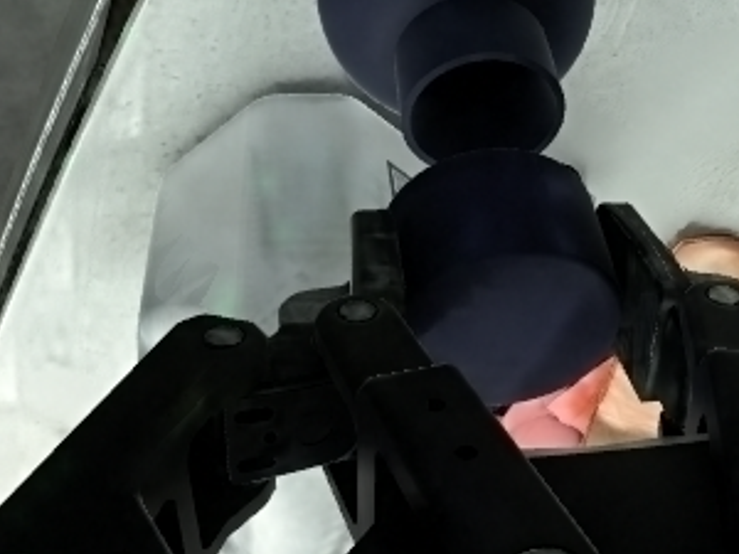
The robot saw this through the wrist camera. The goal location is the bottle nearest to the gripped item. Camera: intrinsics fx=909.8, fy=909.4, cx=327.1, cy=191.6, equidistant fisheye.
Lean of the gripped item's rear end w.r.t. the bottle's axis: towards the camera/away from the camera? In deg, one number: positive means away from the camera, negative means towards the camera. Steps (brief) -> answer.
If it were straight, the gripped item would be seen about 50° from end-on
It's seen about 45° from end-on
Its rear end leans 50 - 45 = 5° towards the camera, so its leading end points away from the camera
Answer: -5
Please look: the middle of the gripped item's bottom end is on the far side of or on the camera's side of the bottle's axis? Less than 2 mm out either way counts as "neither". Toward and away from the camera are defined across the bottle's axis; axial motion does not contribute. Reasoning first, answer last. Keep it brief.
Leading end at [487, 230], bottle at [483, 117]
Gap along the axis ≈ 31.3 mm
Pushed straight on, it lands at [467, 121]
Its miss has a component of 0.4 px away from the camera
Scale that way ≈ 3.33 px/mm
Offset = 0.4 / 3.33 = 0.1 mm
Answer: neither
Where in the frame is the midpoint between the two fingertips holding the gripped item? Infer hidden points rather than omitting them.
[491, 249]
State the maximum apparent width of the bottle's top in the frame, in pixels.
165
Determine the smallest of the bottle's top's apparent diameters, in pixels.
120
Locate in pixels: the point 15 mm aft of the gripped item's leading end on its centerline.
[498, 286]
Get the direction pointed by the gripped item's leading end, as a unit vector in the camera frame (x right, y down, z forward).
[-0.01, -0.66, 0.75]
